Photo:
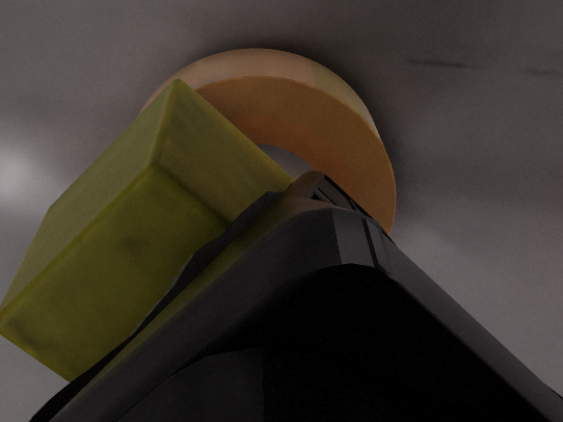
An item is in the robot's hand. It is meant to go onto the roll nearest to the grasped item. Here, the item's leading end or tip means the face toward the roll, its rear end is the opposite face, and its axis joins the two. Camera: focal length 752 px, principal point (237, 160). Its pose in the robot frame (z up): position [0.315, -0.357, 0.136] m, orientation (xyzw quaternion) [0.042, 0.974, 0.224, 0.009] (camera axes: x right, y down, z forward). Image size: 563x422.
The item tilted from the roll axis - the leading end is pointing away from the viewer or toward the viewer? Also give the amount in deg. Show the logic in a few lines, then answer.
If it were straight, the item would be seen about 34° from end-on
It's seen about 33° from end-on
Its rear end leans 34 - 33 = 1° toward the viewer, so its leading end points away from the viewer
Final answer: Away, 1°
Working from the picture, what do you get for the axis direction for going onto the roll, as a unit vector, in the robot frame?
[0.00, 0.00, -1.00]
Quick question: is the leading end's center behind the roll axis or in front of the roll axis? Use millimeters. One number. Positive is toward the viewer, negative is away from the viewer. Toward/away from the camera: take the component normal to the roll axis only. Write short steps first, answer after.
Leading end at (252, 262), roll at (255, 209)
Gap along the axis ≈ 21.4 mm
Pushed straight on, it lands at (250, 196)
Its miss has a component of 13.6 px toward the viewer
Scale that way ≈ 4.82 px/mm
Offset = 13.6 / 4.82 = 2.8 mm
Final answer: 2.8
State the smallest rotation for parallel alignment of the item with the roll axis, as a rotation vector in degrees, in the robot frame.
[-1, -1, 0]
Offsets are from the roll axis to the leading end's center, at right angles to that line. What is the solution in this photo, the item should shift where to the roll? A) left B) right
B
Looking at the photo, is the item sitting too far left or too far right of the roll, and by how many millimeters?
Too far left, 0.9 mm
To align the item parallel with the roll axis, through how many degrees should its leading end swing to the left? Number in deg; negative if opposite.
1
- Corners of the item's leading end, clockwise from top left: (177, 73), (446, 312), (312, 413), (46, 208)
